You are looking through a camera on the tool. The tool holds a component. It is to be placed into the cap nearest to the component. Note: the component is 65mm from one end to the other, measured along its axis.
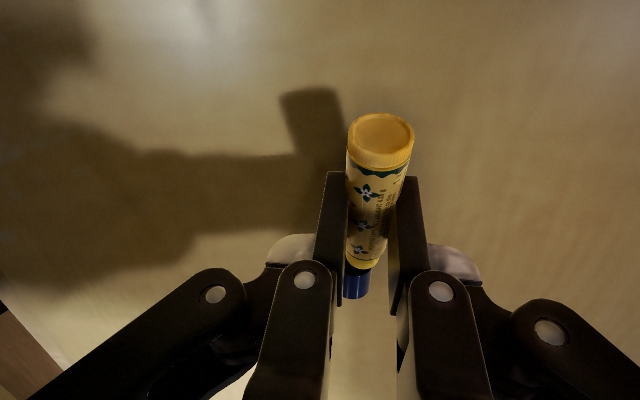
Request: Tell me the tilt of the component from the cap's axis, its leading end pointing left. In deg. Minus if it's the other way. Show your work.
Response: Leading end at (362, 255)
50 mm back along its center line: (374, 173)
If it were straight, that would be at (371, 139)
The difference has a component of 4.4 px right
At about 3.41 px/mm, that's 4.4 / 3.41 = 1.3 mm
Its tail end leans asin(1.3 / 50) = 1° that way, so its leading end points left
So: 1
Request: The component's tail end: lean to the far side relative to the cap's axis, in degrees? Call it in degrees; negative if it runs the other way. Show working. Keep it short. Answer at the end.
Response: If it were straight, the component would be seen about 47° from end-on
It's seen about 27° from end-on
Its tail end leans 47 - 27 = 20° to the near side, so its leading end points to the far side
So: -20
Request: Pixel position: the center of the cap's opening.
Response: (353, 262)
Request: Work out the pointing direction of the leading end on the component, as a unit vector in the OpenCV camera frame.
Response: [0.04, 0.59, 0.80]
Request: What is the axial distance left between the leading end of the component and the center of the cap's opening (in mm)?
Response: 4.3 mm
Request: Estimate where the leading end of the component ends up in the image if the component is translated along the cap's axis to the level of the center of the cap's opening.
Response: (361, 263)
